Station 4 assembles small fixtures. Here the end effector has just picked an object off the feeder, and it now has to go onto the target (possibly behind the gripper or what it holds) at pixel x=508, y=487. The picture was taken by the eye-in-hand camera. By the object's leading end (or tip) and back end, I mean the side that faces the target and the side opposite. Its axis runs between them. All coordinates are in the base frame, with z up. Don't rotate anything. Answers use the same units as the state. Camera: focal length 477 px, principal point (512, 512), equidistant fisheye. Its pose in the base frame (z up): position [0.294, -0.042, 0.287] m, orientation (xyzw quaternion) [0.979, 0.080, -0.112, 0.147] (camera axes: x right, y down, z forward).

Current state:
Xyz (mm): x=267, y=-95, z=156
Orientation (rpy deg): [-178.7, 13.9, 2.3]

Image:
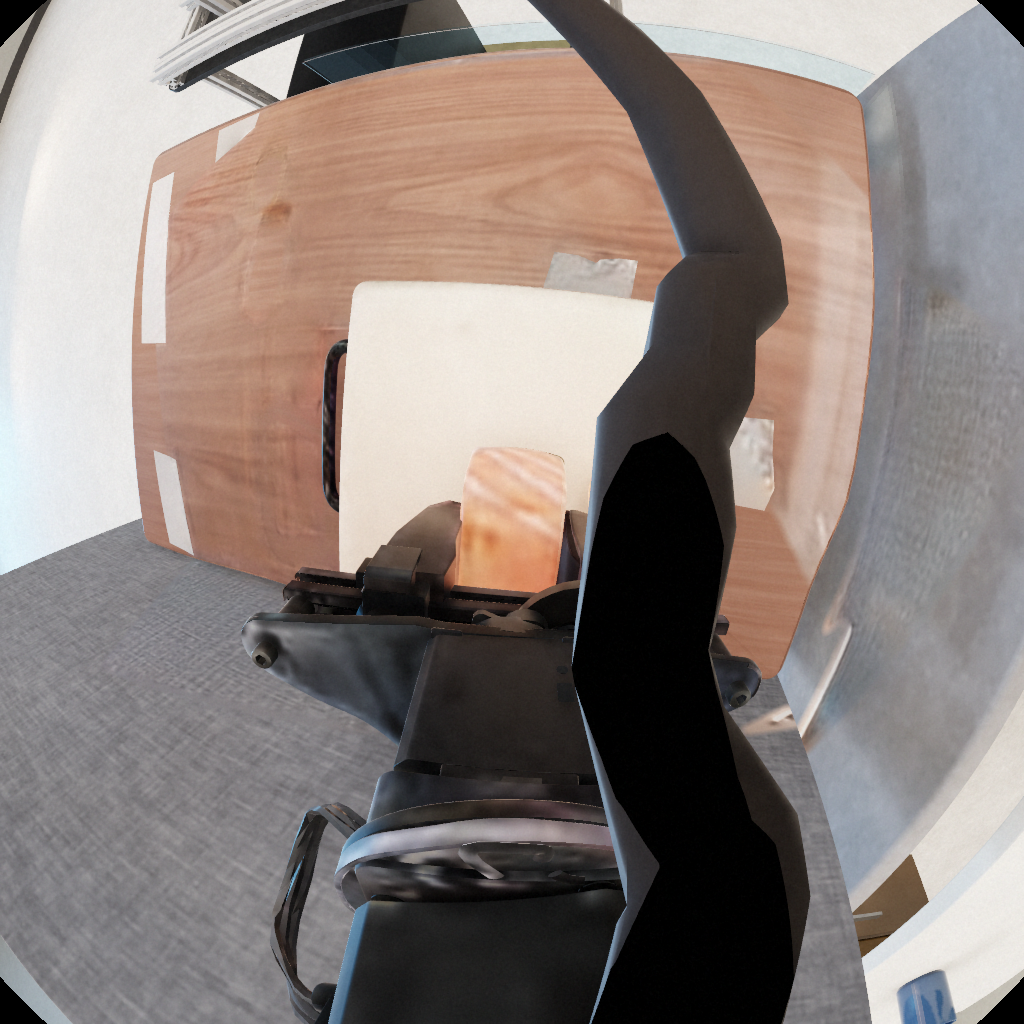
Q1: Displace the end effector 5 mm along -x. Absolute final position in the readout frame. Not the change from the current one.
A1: x=262, y=-95, z=156
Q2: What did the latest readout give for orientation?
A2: [-178.7, 13.9, 2.3]
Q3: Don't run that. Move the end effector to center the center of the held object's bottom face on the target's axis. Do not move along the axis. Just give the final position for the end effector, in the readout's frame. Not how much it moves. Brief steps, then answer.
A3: Now at x=267, y=-95, z=156
Move by x=-8, y=6, z=0
x: 267 - 8 = 259
y: -95 + 6 = -89
z: 156 + 0 = 156
So: x=259, y=-89, z=156
